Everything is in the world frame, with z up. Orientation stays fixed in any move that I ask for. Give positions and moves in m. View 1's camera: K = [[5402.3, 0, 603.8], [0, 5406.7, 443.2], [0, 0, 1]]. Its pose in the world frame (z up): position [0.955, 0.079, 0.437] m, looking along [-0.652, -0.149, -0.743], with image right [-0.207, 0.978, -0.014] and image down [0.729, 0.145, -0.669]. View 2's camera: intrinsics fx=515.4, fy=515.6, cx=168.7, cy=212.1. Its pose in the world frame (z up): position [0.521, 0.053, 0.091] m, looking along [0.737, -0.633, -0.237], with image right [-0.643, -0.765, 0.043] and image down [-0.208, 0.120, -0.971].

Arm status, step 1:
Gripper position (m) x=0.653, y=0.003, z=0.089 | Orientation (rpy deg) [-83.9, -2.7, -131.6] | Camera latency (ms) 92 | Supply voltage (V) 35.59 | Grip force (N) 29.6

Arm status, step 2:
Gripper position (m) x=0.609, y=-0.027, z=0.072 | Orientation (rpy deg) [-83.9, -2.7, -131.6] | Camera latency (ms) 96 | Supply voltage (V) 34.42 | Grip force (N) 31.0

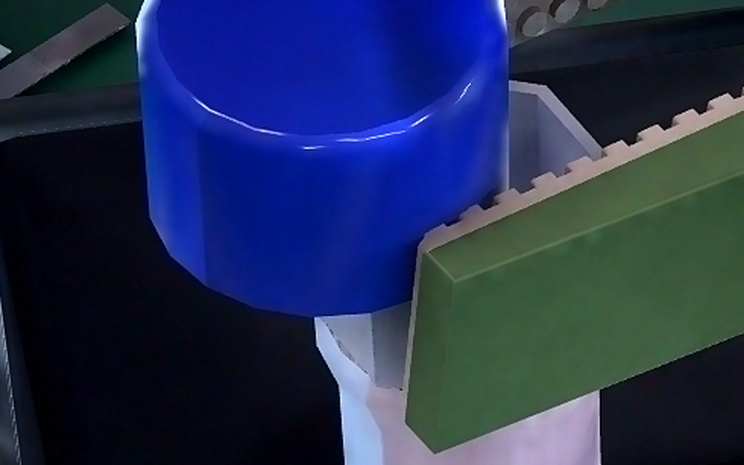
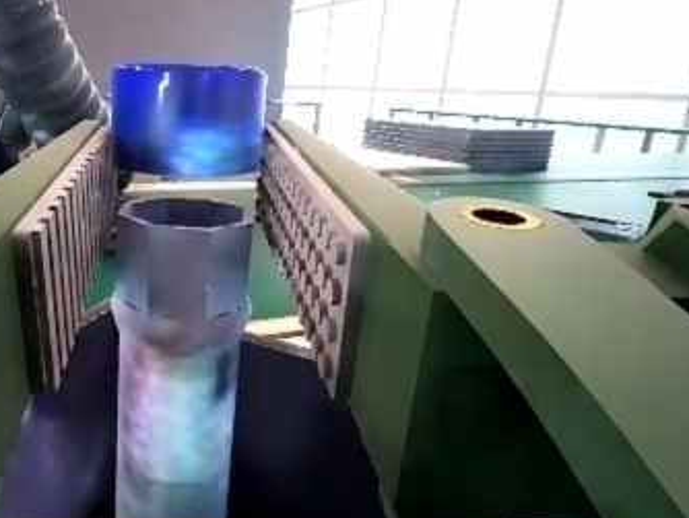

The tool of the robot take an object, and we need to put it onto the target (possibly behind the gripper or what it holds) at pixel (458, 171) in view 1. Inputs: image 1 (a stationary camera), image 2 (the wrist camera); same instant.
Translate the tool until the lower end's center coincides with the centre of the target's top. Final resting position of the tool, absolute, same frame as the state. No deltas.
x=0.597, y=-0.017, z=0.064
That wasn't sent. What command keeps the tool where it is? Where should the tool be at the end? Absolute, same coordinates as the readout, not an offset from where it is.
x=0.609, y=-0.027, z=0.072
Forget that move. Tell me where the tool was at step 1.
x=0.653, y=0.003, z=0.089
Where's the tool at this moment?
x=0.609, y=-0.027, z=0.072
